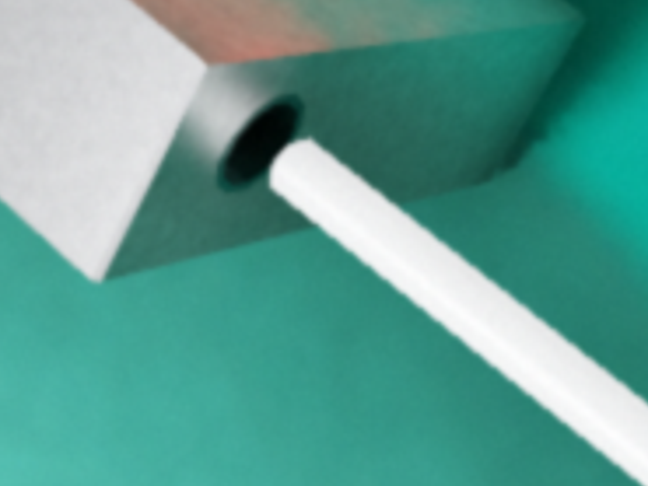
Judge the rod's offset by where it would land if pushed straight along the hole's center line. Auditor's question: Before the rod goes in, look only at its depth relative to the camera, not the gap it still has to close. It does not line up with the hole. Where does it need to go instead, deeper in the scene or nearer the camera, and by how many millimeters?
Nearer the camera, 2 mm
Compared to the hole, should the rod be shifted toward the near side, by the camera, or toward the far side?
Toward the near side, 2 mm.
